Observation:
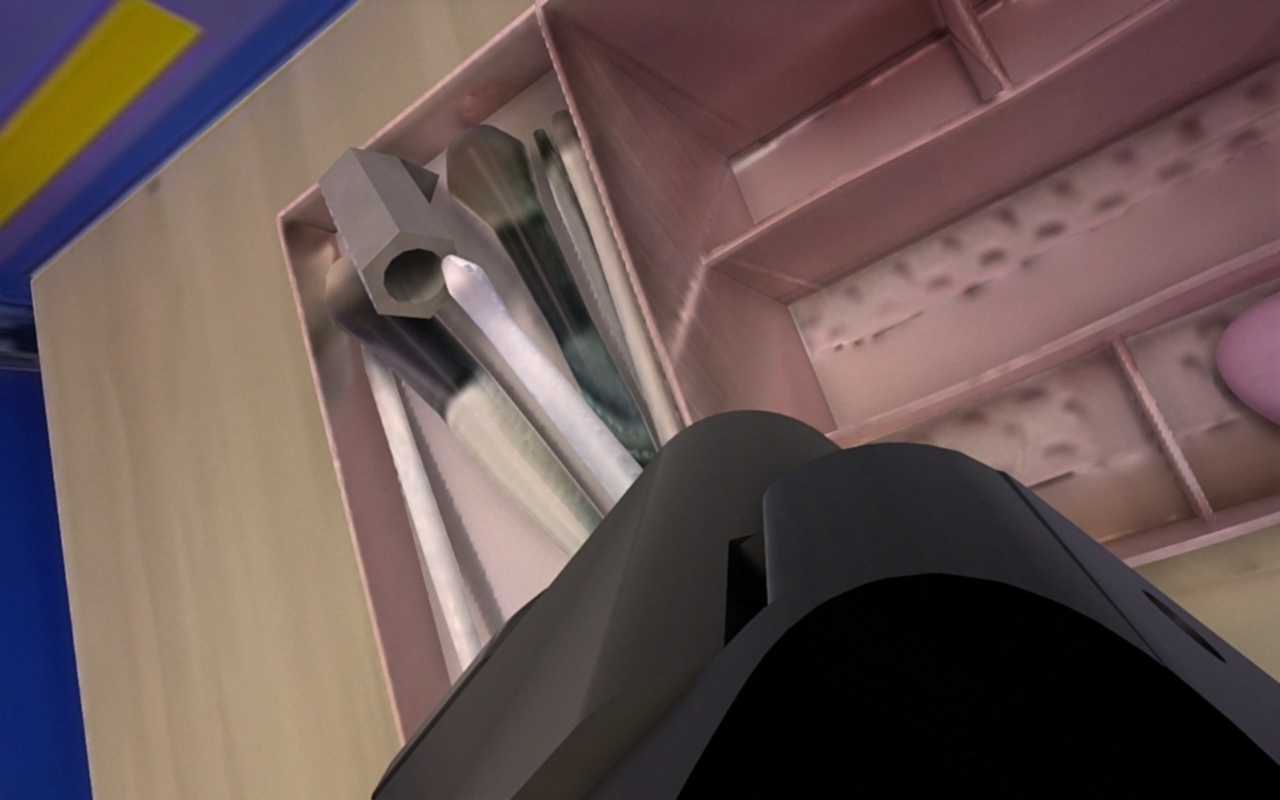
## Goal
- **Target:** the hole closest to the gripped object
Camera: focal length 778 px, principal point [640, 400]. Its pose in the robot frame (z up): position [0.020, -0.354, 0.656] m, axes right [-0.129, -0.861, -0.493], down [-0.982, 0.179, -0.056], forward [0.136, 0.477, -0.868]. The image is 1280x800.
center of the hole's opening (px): [415, 277]
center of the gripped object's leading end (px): [449, 262]
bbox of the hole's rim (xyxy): [383, 248, 446, 303]
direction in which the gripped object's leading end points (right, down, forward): [-0.57, -0.64, 0.52]
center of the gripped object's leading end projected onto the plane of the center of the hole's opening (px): [445, 255]
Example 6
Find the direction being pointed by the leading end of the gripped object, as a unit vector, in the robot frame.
[0.77, 0.62, -0.13]
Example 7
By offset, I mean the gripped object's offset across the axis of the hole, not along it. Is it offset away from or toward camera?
Toward
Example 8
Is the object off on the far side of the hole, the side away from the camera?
No
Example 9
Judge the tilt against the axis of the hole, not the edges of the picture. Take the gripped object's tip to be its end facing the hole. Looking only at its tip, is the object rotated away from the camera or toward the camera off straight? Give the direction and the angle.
Toward the camera, 8.9°
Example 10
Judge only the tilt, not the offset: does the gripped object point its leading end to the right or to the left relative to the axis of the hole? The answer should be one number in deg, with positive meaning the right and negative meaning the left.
-4.4
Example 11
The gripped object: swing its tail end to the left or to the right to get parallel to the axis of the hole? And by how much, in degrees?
4.4 degrees left
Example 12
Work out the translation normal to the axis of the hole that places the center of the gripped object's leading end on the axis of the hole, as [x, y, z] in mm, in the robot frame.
[-4.0, 6.4, 3.3]
